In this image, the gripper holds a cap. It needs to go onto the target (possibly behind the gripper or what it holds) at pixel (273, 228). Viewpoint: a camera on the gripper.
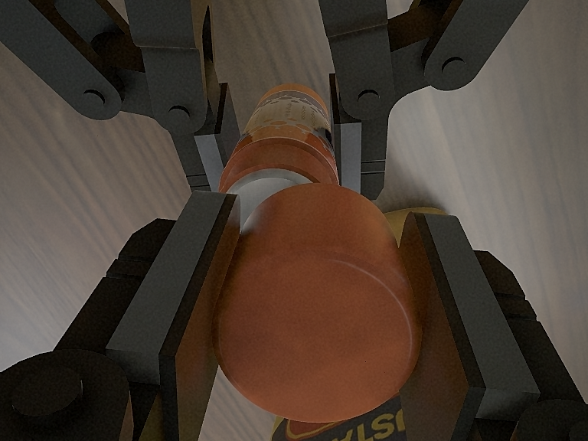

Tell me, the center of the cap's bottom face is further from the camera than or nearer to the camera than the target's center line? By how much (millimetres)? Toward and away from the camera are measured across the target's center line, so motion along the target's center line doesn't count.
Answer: Nearer, 1 mm
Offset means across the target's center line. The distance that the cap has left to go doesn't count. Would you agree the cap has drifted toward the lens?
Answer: Yes
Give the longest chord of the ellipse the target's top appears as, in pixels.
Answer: 116 px
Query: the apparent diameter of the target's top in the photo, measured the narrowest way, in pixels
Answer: 105 px
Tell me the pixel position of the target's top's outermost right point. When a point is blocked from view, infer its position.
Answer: [331, 233]
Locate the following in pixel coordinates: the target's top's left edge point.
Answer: [215, 222]
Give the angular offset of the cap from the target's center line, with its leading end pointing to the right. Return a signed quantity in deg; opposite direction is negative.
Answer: 0.5
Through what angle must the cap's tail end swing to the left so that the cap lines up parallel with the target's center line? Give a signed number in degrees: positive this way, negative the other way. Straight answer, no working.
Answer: -0.5
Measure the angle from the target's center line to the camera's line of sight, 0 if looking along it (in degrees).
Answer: 24.6°
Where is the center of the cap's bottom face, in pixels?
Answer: [316, 258]
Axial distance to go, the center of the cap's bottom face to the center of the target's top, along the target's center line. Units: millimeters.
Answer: 13 mm
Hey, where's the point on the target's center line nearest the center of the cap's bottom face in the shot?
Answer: [267, 258]
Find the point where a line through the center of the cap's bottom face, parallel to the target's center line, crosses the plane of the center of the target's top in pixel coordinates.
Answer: [316, 228]
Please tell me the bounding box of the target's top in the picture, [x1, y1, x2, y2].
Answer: [215, 172, 331, 278]
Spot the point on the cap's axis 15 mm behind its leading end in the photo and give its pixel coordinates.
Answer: [316, 304]
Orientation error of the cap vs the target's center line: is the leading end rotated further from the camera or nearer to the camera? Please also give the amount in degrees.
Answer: Further, 1.1°
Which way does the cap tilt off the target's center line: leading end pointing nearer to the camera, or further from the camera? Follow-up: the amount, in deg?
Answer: Further, 1.1°
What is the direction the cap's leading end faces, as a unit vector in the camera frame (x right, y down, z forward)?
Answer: [0.05, -0.38, 0.93]
